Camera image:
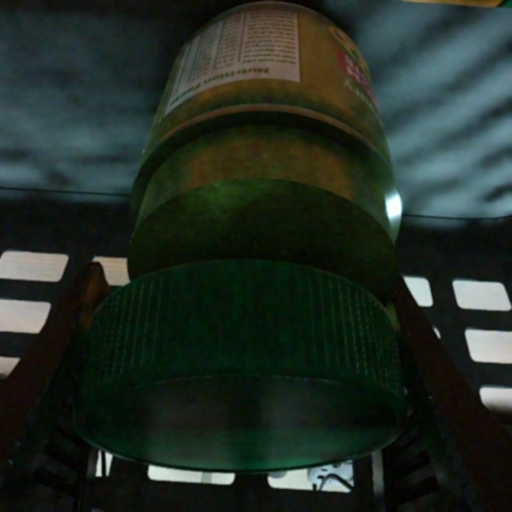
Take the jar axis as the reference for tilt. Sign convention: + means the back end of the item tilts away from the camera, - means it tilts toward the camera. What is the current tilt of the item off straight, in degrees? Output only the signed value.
+5

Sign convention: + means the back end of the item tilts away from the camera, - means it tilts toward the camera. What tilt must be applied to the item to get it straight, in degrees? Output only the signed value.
-5

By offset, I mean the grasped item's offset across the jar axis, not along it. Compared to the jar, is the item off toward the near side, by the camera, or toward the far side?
Toward the far side, 12 mm.

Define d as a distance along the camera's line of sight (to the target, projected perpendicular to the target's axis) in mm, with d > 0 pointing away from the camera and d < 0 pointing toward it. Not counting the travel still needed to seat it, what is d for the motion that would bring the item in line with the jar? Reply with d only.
-12

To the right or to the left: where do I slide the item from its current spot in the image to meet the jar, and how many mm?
To the right, 4 mm

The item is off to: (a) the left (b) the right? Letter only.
a

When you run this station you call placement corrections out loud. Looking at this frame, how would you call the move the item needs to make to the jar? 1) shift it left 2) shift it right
2

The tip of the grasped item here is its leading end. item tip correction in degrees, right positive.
3

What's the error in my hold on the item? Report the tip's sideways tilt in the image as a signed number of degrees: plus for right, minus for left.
-3°

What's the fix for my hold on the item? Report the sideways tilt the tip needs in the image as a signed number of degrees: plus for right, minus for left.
3°
